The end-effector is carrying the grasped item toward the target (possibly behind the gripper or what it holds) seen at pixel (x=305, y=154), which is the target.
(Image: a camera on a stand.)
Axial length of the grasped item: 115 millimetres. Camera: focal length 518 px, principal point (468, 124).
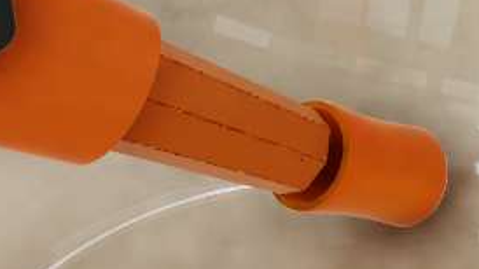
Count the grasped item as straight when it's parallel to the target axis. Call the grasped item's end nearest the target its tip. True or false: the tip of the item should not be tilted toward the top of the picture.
False
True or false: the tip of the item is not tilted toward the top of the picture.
True
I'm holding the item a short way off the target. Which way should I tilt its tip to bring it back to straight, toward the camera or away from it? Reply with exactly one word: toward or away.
away
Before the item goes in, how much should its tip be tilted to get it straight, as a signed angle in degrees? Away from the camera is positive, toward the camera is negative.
+2°
